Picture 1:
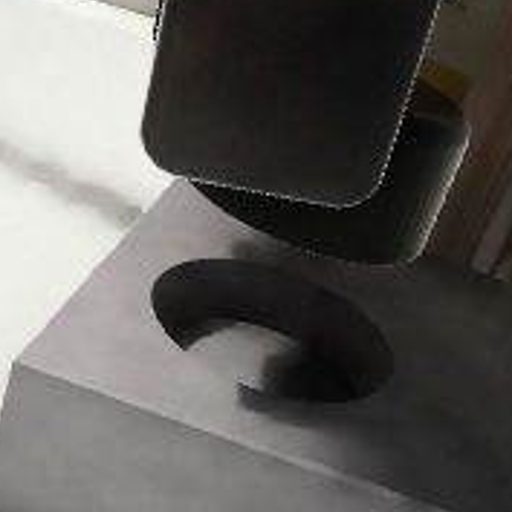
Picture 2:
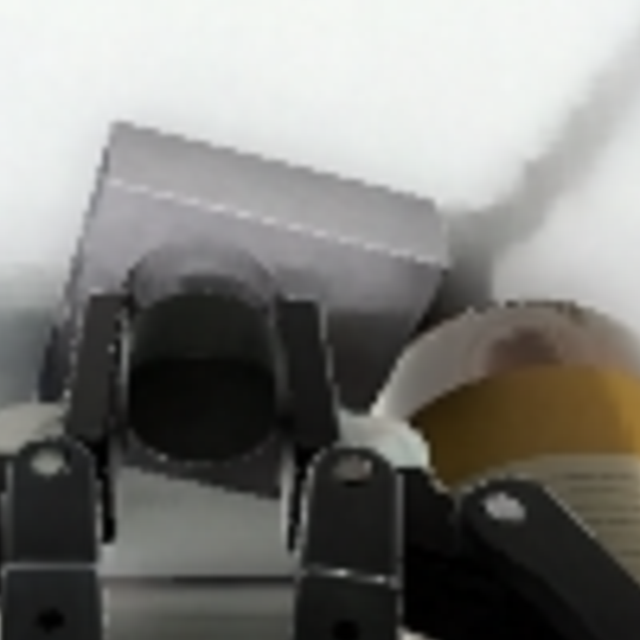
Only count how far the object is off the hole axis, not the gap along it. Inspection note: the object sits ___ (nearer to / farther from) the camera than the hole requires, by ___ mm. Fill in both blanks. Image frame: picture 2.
Nearer to, 2.2 mm

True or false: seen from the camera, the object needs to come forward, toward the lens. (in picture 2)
False

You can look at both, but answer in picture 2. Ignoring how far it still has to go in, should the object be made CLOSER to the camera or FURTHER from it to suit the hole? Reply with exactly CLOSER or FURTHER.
FURTHER

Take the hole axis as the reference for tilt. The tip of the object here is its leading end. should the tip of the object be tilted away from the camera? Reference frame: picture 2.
yes

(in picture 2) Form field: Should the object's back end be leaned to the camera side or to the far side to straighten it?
The back end should be leaned 2° to the camera side.
